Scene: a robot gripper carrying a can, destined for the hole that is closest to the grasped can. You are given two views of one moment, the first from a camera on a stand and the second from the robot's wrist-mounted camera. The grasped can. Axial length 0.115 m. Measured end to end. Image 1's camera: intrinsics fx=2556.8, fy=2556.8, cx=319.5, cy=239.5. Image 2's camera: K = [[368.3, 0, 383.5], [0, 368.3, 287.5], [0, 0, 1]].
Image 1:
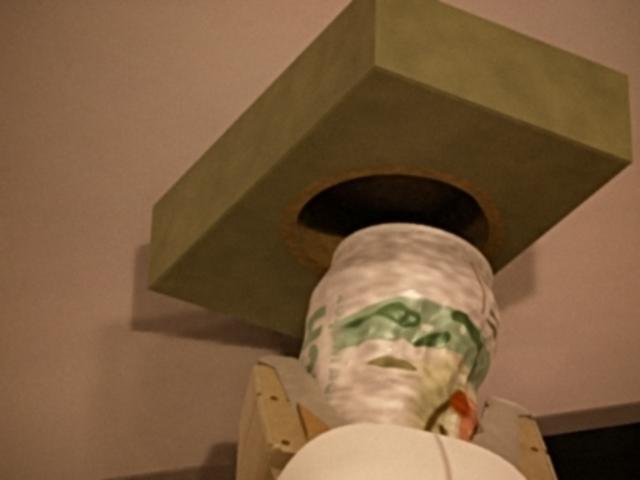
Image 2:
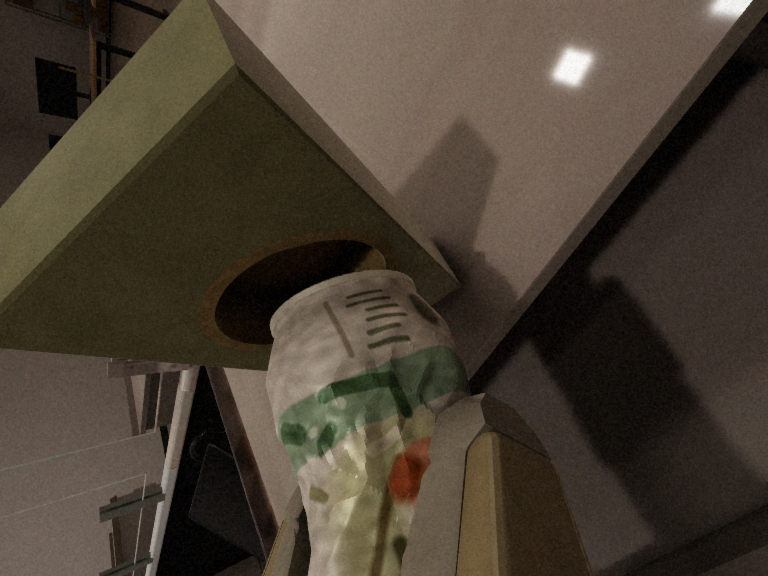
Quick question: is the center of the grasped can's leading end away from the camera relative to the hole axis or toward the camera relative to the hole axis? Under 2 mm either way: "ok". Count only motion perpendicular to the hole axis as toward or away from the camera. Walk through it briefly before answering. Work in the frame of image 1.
Image 1: leading end at [412, 270], hole at [393, 229]
Image 2: leading end at [344, 308], hole at [307, 298]
Let g be the gap along the axis, d the offset away from image 1's camera, and s the offset to the right in image 1
s ≈ 6.5 mm
In image 1 it looks 13.8 mm out along the axis: 0.83 g + 0.55 d = 13.8
In image 2 it looks 11.2 mm across the axis (right is positive): 0.87 d + 0.49 s = 11.2
Solving: g = 10.5 mm, d = 9.2 mm
=> away
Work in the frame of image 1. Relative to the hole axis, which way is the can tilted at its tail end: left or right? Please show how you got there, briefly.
Leading end at [412, 270]
50 mm back along its center line: [393, 394]
If it were straight, that would be at [412, 399]
The difference has a component of 18.3 px left
At about 3.06 px/mm, that's 18.3 / 3.06 = 6.0 mm
Its tail end leans asin(6.0 / 50) = 7° that way, so its leading end points right
=> left
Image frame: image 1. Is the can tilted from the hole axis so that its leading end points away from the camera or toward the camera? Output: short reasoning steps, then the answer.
If it were straight, the can would be seen about 57° from end-on
It's seen about 55° from end-on
Its tail end leans 57 - 55 = 2° toward the camera, so its leading end points away from the camera
=> away
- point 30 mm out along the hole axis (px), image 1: [392, 305]
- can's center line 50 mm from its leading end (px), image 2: [388, 446]
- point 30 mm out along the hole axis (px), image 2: [335, 367]
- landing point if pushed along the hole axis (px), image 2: [334, 286]
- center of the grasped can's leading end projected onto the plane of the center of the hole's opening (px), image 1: [412, 244]
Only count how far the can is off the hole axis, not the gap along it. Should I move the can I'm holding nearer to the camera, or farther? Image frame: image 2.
I should move it farther.
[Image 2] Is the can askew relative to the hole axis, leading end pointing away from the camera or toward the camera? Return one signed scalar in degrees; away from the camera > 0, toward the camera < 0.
-4
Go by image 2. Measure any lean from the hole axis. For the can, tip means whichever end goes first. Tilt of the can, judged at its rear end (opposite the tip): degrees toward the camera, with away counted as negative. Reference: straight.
-4°
